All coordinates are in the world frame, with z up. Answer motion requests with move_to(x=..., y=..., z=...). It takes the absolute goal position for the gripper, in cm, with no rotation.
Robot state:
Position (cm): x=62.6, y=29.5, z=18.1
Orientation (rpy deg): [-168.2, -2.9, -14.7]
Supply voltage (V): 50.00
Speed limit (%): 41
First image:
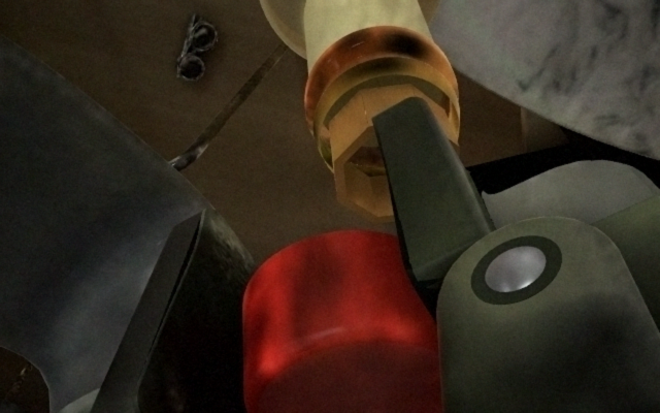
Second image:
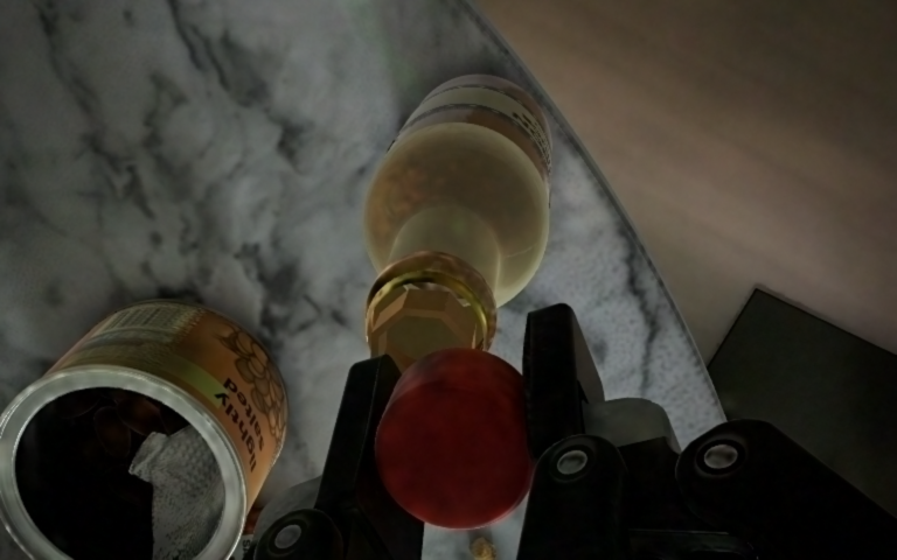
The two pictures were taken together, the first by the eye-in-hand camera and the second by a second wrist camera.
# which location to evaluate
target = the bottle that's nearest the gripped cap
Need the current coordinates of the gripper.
x=62.6, y=29.5, z=18.1

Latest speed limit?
41%
